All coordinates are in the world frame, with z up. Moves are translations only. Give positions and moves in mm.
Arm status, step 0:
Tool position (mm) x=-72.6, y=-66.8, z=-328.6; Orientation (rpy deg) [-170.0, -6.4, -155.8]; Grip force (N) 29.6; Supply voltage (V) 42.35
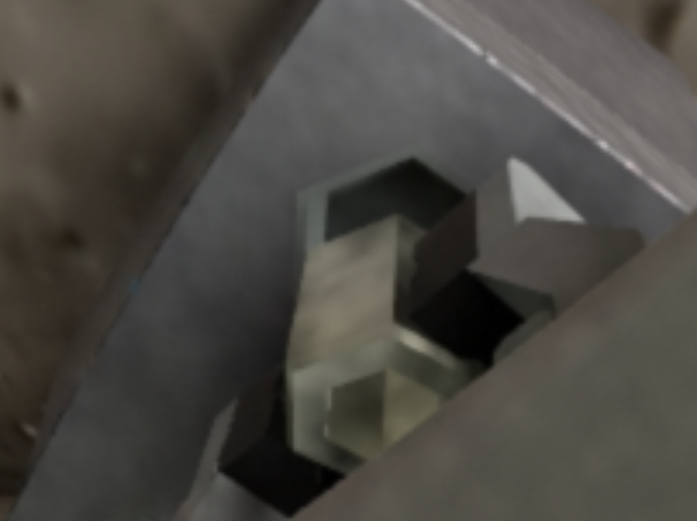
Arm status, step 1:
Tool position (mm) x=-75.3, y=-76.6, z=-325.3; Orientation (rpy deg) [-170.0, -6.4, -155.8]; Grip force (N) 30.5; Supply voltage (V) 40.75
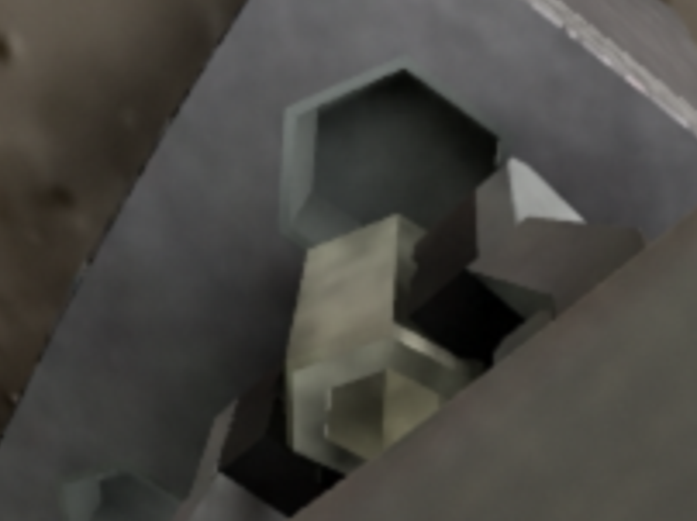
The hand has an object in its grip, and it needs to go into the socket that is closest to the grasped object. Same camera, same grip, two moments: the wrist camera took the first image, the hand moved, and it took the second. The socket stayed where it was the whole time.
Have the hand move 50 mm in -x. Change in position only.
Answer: x=-50.0, y=0.0, z=0.0

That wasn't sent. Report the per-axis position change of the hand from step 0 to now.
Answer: x=-2.7, y=-9.8, z=3.3
